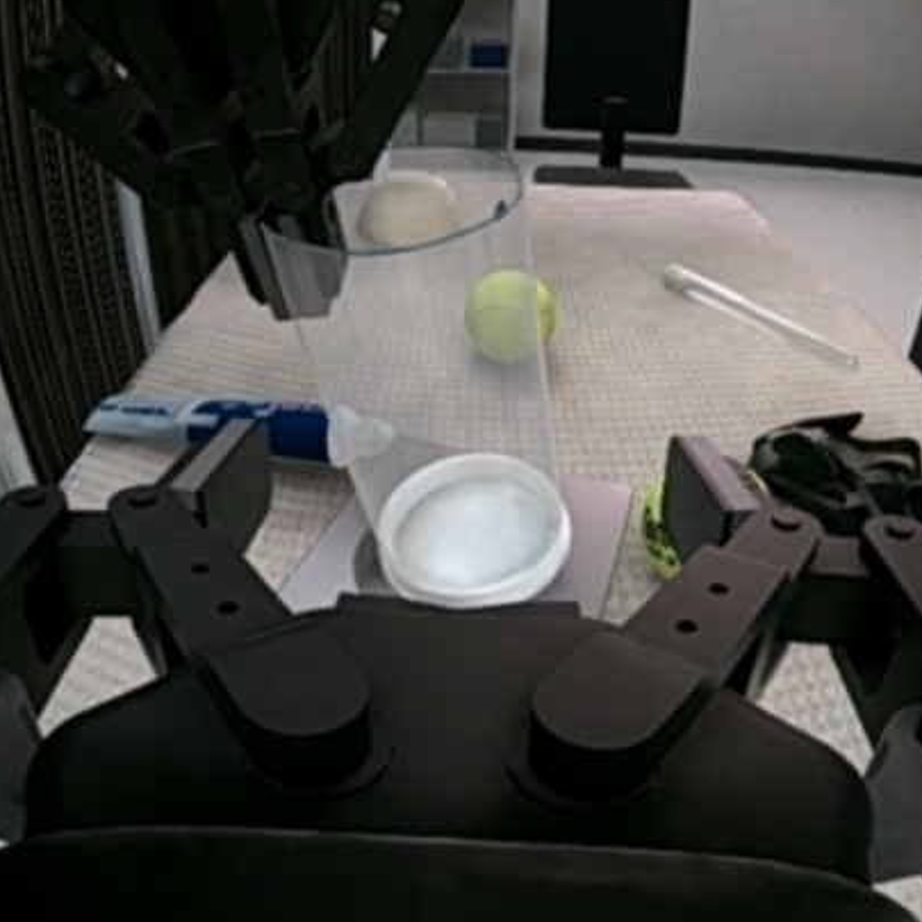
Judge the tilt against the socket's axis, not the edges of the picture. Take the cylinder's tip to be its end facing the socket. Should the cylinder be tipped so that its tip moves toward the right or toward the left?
Its tip should move toward the left.
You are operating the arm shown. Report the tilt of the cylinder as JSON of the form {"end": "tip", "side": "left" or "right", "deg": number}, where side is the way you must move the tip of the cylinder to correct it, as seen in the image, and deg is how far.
{"end": "tip", "side": "left", "deg": 10}
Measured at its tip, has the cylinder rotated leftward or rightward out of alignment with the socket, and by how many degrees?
Rightward, 10°
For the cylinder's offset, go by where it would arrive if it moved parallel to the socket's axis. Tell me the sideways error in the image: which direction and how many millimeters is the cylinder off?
Right, 11 mm
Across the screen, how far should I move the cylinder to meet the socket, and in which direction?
11 mm to the left
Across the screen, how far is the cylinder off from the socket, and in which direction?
11 mm to the right
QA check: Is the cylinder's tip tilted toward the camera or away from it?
The tip is tilted 6° away from the camera.
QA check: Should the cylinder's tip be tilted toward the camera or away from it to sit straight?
The tip should be tilted 6° toward the camera.
